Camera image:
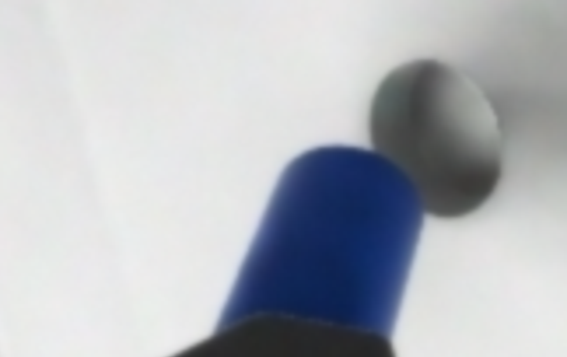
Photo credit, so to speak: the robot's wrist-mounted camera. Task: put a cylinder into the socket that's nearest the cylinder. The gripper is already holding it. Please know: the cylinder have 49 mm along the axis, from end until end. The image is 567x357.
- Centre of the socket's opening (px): (433, 139)
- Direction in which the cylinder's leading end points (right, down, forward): [0.18, -0.55, 0.82]
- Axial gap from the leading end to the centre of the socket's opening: 9.2 mm
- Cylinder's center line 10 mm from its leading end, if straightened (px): (284, 236)
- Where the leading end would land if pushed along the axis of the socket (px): (402, 181)
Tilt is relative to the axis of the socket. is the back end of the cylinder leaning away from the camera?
no
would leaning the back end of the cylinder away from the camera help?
yes
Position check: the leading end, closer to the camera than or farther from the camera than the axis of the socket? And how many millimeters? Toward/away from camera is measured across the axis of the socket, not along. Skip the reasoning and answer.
6.3 mm farther
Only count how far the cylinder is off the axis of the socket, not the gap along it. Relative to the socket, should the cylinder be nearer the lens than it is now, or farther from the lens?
Nearer
